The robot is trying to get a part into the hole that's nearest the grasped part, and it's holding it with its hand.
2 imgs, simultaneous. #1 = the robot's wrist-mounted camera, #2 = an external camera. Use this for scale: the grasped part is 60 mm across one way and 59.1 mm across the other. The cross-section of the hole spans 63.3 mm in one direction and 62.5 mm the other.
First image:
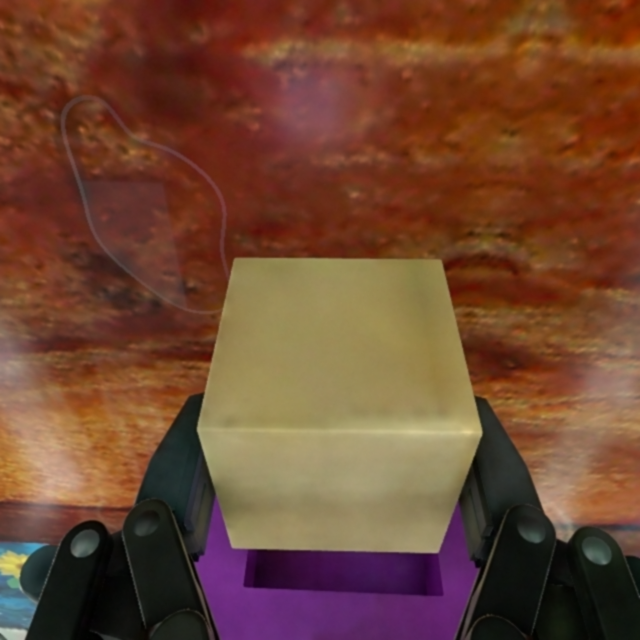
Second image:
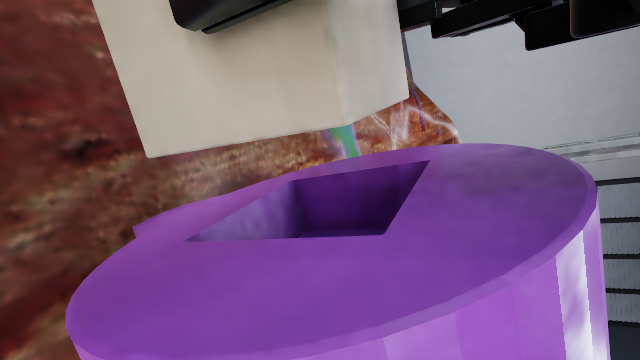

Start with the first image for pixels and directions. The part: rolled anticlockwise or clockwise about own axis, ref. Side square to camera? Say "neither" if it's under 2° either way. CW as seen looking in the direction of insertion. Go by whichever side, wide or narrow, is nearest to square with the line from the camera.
neither

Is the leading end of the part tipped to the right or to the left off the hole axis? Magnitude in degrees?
1° right

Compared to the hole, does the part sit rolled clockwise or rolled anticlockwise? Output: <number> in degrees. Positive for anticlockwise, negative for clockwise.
1

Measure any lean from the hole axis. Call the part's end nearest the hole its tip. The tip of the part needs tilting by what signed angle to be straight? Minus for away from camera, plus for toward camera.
+3°

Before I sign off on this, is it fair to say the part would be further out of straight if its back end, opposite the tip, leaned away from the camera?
No
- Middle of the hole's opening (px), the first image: (342, 500)
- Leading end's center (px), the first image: (334, 460)
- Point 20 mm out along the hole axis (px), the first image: (345, 469)
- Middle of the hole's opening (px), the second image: (319, 196)
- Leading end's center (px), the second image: (294, 125)
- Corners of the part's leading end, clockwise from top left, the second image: (146, 159), (271, 124), (409, 98), (348, 125)
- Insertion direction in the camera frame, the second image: [0.25, 0.95, 0.20]
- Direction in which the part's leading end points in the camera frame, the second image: [0.21, 0.95, 0.24]
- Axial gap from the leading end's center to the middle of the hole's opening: 25 mm
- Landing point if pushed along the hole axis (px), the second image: (314, 200)
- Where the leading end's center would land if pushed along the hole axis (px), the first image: (332, 500)

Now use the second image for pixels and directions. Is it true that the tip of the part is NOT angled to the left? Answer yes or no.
no

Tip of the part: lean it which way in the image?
Right

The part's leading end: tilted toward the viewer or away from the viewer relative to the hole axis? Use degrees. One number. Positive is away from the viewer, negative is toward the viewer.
2

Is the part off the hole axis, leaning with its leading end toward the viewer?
No
